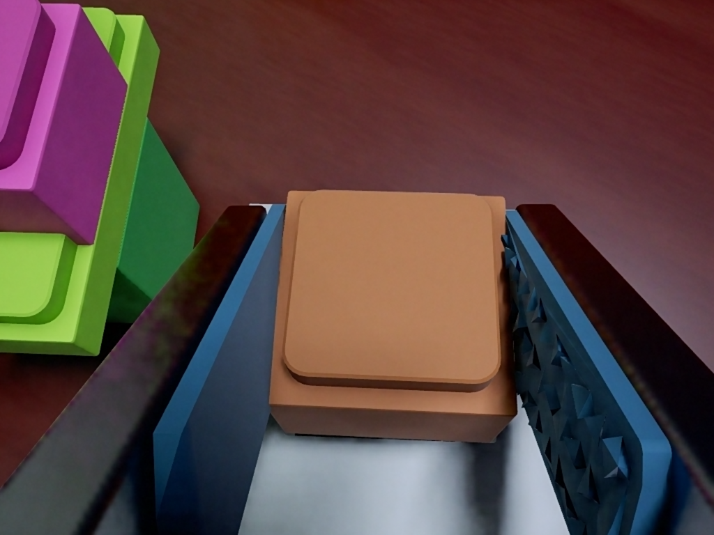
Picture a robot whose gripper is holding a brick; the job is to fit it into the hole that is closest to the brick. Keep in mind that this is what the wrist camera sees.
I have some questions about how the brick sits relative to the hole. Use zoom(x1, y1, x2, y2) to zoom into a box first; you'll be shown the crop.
zoom(180, 95, 620, 535)
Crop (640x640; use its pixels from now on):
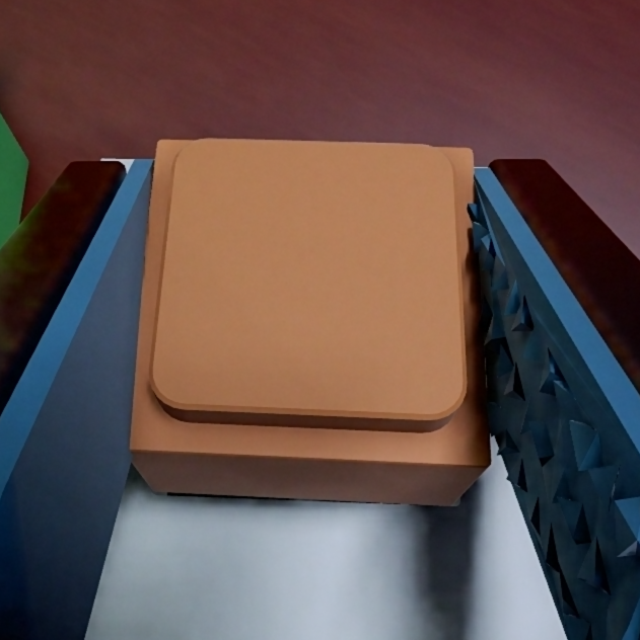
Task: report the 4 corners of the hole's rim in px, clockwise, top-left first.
[173, 213], [448, 220], [460, 506], [150, 495]
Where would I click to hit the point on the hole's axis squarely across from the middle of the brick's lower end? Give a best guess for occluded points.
[309, 335]
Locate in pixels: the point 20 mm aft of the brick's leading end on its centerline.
[309, 283]
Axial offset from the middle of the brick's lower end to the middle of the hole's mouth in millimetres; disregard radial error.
Unclear from nearly end-on: probably 2 to 14 mm. A look from the side would help.
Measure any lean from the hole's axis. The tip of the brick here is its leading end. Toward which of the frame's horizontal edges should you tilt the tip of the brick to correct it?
Toward the top edge
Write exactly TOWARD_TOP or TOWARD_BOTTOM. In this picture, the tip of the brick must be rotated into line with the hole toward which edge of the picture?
TOWARD_TOP
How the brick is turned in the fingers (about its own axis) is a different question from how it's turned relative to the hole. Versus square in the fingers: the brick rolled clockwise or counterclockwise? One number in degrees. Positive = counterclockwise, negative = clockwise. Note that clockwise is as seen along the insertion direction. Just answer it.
-2
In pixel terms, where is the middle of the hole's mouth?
[307, 350]
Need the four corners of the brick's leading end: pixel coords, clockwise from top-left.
[178, 224], [443, 233], [454, 506], [150, 491]
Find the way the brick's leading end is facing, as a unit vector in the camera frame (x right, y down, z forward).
[0.03, 0.43, 0.90]
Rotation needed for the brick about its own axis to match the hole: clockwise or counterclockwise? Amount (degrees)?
Counterclockwise, 1°
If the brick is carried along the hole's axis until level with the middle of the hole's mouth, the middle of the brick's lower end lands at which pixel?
[304, 368]
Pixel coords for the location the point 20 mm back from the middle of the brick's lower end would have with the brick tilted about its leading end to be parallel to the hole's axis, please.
[311, 299]
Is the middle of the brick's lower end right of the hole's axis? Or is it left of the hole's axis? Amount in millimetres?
Left, 0.4 mm
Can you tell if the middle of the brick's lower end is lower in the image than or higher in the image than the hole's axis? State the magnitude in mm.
Lower, 2.2 mm
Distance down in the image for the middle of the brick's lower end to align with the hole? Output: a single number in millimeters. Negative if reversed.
-2.2
